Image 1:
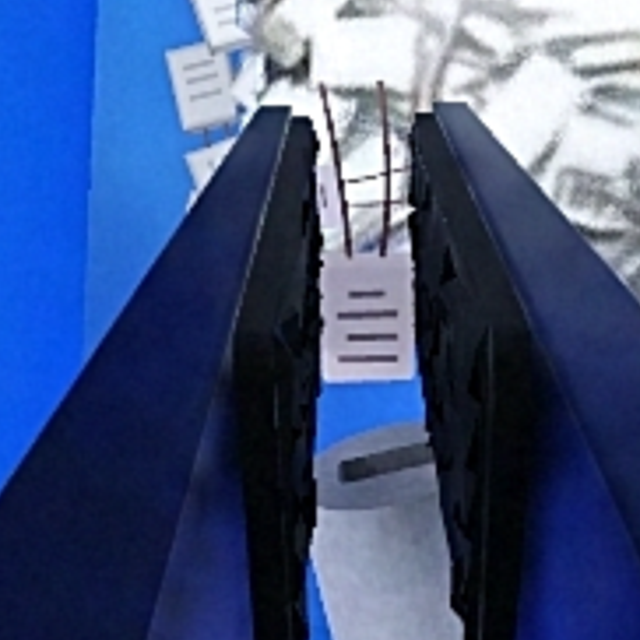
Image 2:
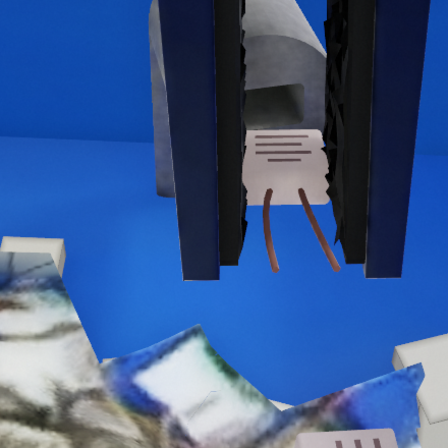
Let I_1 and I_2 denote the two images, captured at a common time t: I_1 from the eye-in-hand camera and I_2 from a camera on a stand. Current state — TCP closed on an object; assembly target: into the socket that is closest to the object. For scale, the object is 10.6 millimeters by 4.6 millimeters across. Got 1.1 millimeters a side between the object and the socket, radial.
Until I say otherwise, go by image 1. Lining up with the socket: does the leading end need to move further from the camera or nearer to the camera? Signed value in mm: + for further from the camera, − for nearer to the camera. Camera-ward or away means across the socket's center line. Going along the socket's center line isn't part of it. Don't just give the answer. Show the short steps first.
Image 1: leading end at x=368, y=372, socket at x=389, y=460
Image 2: leading end at x=280, y=144, socket at x=260, y=108
Let g be the gap along the axis, d the offset away from image 1's camera, and s the offset to the right in image 1
s ≈ 0.0 mm
In image 1 it looks 10.3 mm out along the axis: 0.92 g + 0.39 d = 10.3
In image 2 it looks 5.4 mm out along the axis: 0.56 g + 0.79 d - 0.24 s = 5.4
Solving: g = 11.9 mm, d = -1.6 mm
Final answer: +1.6

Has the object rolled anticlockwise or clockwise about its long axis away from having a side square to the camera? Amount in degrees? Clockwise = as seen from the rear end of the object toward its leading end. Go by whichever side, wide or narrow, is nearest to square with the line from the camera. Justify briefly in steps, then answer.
Across its leading end, its midline runs from x=323, y=374 to x=413, y=371
Square to the camera, that would run from x=323, y=373 to x=413, y=371
So it's rolled about 1° anticlockwise
Final answer: Anticlockwise, 1°

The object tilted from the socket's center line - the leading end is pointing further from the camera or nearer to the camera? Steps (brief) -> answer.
If it were straight, the object would be seen about 73° from end-on
It's seen about 59° from end-on
Its rear end leans 73 - 59 = 14° nearer to the camera, so its leading end points further from the camera
Final answer: Further

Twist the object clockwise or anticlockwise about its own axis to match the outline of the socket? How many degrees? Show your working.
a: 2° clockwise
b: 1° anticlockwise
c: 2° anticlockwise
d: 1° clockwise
Across its leading end, its midline runs from x=323, y=374 to x=413, y=371
Matched to the socket, that would run from x=323, y=374 to x=413, y=370
So it's rolled about 2° clockwise
Final answer: c

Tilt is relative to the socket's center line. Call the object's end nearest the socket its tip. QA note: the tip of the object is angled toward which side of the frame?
Left

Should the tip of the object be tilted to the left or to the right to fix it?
The tip should be tilted to the right.

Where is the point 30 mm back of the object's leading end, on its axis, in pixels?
x=363, y=122

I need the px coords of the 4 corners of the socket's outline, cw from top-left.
x=338, y=461, x=437, y=438, x=444, y=460, x=338, y=485

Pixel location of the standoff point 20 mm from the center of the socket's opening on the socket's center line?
x=351, y=303

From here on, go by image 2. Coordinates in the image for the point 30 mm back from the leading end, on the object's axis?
x=291, y=247

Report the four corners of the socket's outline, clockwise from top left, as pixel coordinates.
x=215, y=93, x=304, y=82, x=303, y=123, x=216, y=135

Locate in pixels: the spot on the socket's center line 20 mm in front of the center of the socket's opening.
x=296, y=191

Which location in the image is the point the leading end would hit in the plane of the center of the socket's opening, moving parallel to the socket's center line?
x=260, y=98

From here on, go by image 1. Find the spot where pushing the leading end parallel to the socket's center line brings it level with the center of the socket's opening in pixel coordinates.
x=390, y=466
